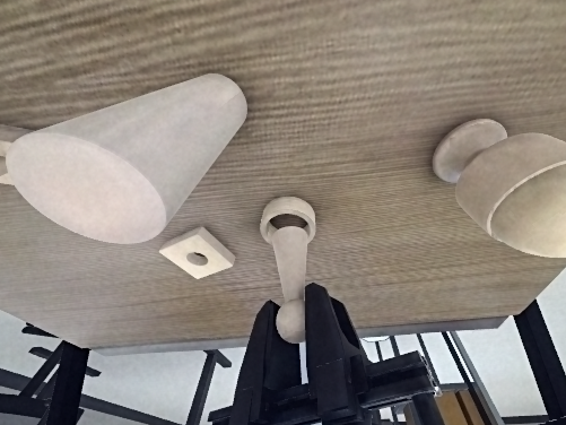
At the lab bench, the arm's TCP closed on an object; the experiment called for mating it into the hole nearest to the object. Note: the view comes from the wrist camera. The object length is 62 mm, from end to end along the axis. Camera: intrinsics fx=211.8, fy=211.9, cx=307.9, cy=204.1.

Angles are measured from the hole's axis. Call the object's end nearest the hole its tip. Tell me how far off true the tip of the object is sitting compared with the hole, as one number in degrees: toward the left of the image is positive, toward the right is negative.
7°
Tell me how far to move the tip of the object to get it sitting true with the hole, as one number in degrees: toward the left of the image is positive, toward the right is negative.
-7°
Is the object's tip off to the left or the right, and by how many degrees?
The left, 7°
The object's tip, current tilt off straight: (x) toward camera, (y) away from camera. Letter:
x
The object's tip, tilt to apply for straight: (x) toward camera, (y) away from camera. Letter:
y
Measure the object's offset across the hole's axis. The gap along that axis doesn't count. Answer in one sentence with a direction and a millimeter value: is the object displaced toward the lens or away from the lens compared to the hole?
It is displaced 5.4 mm toward the lens.
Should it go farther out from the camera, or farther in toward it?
Farther out from the camera, 5.4 mm.
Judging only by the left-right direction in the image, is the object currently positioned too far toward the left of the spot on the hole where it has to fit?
No
